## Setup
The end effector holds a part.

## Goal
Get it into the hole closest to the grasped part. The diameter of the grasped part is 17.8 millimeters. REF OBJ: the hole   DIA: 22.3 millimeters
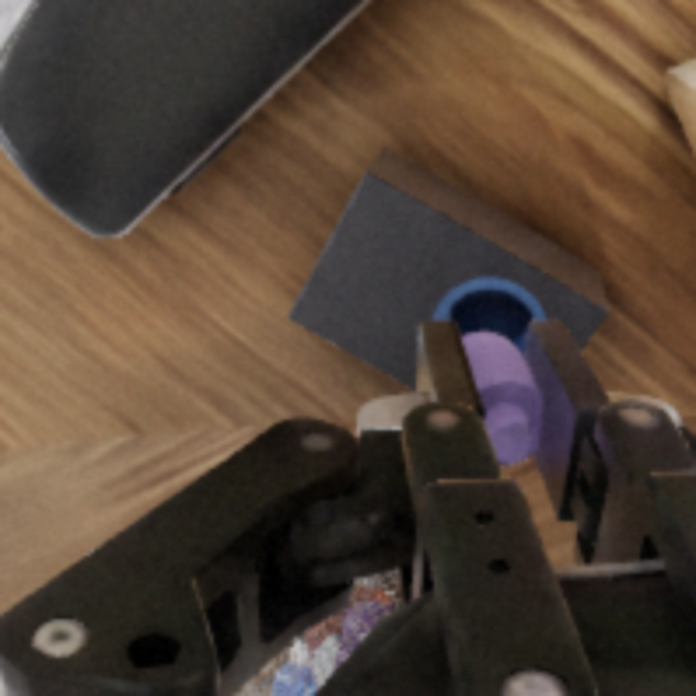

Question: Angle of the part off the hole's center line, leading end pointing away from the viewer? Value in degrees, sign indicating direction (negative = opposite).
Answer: 2
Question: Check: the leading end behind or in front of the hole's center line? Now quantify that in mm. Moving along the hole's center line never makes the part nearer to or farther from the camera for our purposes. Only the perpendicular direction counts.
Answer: 3.1 mm in front
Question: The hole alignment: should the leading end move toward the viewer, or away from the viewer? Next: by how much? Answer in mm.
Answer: 3.1 mm away
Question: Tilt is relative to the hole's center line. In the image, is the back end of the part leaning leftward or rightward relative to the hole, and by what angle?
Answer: Rightward, 12°
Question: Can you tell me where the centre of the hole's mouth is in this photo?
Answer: (489, 334)
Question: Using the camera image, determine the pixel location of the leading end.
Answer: (481, 368)
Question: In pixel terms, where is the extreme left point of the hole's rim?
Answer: (442, 329)
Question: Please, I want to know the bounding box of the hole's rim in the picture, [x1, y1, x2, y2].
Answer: [442, 289, 536, 377]
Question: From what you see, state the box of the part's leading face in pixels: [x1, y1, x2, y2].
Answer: [440, 330, 521, 405]
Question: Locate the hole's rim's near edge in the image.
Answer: (494, 289)
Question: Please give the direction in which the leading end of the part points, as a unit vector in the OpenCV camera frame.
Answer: [0.06, -0.36, 0.93]
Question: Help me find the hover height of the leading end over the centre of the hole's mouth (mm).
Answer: 26.8
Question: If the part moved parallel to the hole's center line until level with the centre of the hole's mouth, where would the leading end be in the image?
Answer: (486, 321)
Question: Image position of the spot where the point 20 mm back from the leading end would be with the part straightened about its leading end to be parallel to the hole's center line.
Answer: (475, 412)
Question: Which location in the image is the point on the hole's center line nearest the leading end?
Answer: (484, 382)
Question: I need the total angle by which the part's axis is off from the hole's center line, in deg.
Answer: 12
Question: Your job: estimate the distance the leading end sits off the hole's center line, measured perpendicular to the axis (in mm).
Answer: 3.3
